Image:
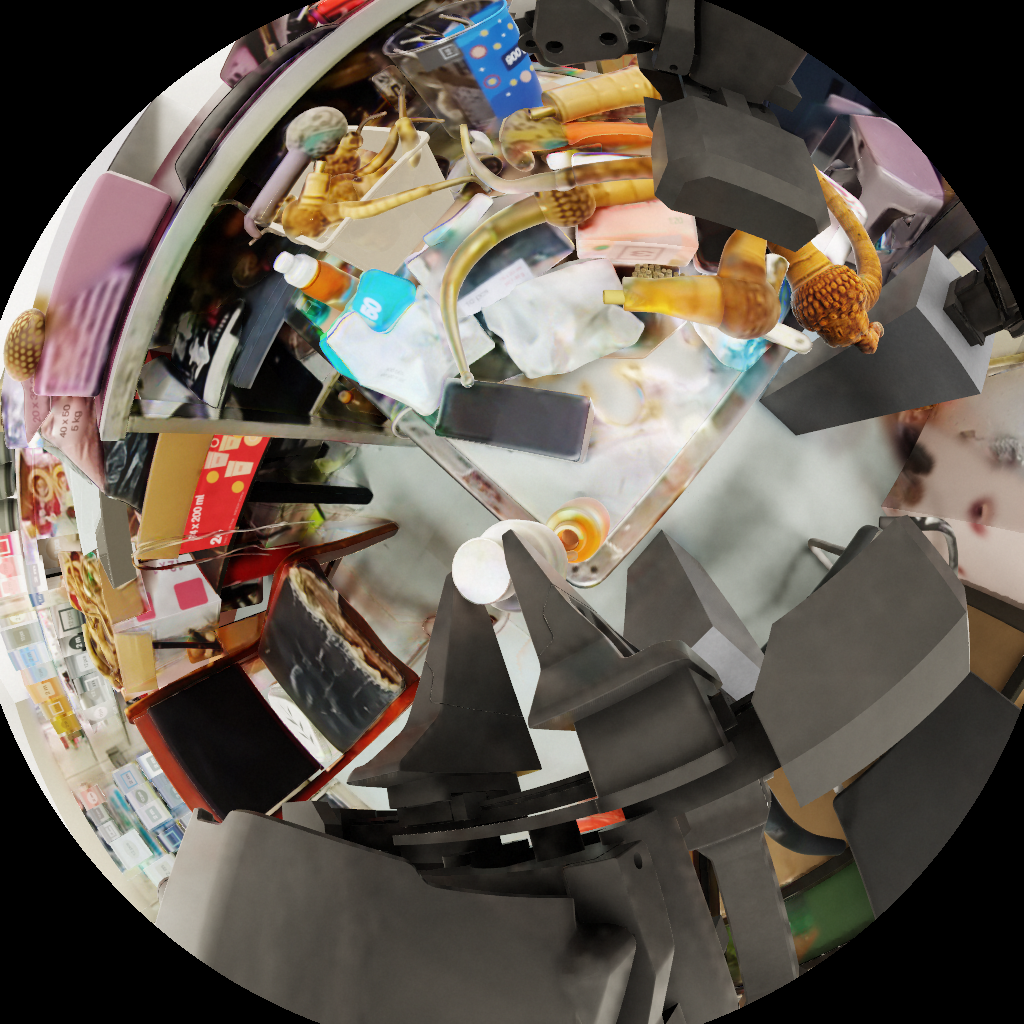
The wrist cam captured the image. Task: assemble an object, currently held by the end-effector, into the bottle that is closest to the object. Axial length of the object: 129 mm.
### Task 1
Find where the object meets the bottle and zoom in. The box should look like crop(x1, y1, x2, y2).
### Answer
crop(530, 500, 630, 600)
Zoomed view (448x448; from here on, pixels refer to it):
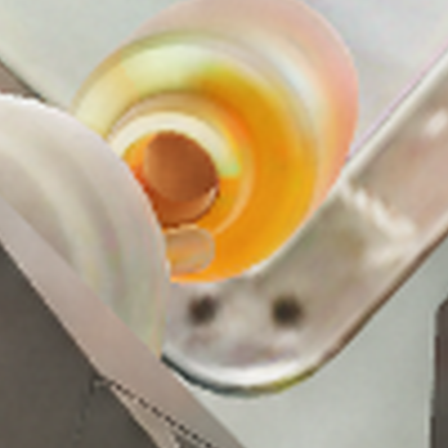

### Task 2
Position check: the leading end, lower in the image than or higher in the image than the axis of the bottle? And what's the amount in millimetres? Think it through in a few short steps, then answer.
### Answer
Leading end at [194, 248], bottle at [166, 179]
Gap along the axis ≈ 4.3 mm
Pushed straight in, it lands at [198, 242]
Its miss has a component of 61.0 px down in the image
Scale that way ≈ 6.7 px/mm
Offset = 61.0 / 6.7 = 9.1 mm
Final answer: Lower, 9.1 mm

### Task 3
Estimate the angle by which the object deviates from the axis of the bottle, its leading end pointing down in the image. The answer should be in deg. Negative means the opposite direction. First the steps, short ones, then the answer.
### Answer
Leading end at [194, 248]
50 mm back along its center line: [88, 264]
If it were straight, that would be at [129, 337]
The difference has a component of 68.3 px up in the image
At about 8.34 px/mm, that's 68.3 / 8.34 = 8.2 mm
Its tail end leans asin(8.2 / 50) = 9° that way, so its leading end points down in the image
Final answer: 9

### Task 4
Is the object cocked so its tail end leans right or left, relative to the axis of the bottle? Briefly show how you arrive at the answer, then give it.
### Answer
Leading end at [194, 248]
50 mm back along its center line: [88, 264]
If it were straight, that would be at [129, 337]
The difference has a component of 43.8 px left
At about 8.46 px/mm, that's 43.8 / 8.46 = 5.2 mm
Its tail end leans asin(5.2 / 50) = 6° that way, so its leading end points right
Final answer: Left

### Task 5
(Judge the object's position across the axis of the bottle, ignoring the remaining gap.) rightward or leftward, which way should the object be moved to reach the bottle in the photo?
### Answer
leftward

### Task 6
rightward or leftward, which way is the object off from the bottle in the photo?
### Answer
rightward
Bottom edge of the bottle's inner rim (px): [165, 229]
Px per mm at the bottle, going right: 6.7
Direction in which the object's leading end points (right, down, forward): [0.40, 0.07, 0.91]
